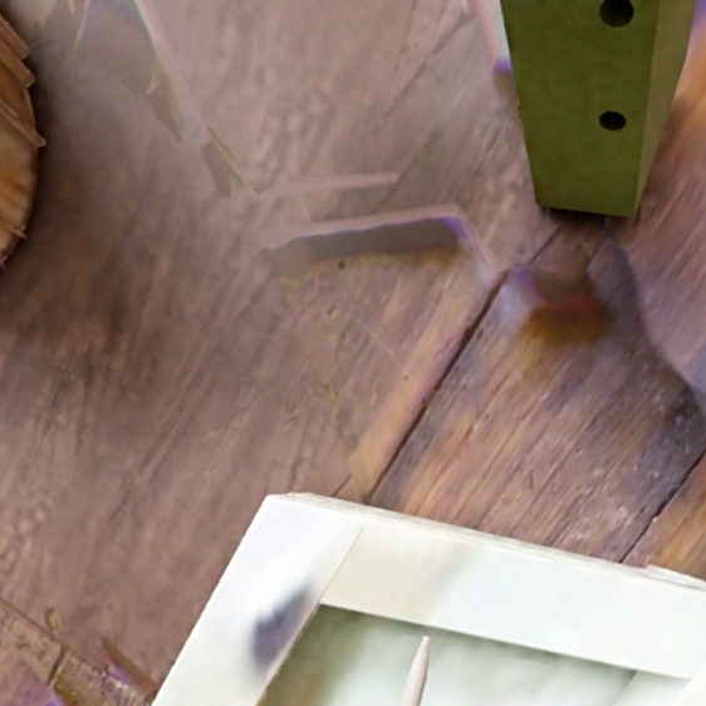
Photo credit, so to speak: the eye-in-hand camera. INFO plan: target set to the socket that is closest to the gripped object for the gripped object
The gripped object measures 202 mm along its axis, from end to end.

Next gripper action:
Tilt the gripped object's tail end 3° left and 12° to the far side, pivoting on its leading end. Shift the gripped object 1.8 mm right. Then slide it straight in.
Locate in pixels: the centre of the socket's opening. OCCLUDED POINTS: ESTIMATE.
[616, 12]
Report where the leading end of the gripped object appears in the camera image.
[427, 637]
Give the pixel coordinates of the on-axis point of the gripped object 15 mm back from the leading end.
[416, 685]
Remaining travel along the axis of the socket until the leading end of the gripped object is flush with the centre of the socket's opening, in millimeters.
150.9 mm
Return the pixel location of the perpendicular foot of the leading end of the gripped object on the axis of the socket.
[433, 638]
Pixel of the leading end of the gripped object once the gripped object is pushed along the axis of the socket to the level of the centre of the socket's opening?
[608, 10]
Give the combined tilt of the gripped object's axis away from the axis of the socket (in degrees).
12°
